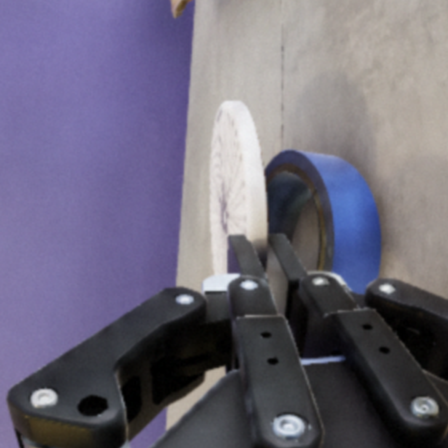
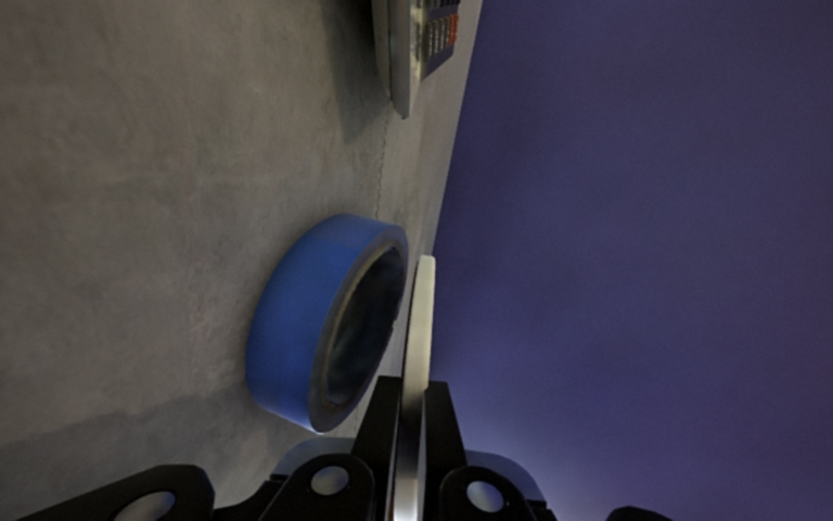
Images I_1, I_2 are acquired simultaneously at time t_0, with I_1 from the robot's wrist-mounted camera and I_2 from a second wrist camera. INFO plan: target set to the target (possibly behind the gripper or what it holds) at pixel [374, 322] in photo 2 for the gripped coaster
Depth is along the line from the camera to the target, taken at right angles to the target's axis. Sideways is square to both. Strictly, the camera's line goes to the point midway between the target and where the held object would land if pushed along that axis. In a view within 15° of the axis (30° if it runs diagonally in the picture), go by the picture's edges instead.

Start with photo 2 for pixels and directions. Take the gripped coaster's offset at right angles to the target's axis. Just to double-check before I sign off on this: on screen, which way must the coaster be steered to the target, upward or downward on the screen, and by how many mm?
Upward, 13.1 mm
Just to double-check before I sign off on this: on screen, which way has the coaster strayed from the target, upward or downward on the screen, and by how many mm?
Downward, 13.1 mm
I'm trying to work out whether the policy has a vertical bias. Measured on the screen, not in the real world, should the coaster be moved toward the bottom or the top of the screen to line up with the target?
Top
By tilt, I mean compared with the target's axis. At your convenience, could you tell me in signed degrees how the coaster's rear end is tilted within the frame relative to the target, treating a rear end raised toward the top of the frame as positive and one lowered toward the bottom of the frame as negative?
+13°
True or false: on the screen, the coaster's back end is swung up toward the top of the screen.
True
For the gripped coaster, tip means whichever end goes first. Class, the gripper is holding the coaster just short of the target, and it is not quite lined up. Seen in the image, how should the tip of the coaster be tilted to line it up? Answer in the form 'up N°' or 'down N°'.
up 13°
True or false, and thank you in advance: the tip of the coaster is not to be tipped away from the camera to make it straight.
False
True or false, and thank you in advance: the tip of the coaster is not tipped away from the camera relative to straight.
True
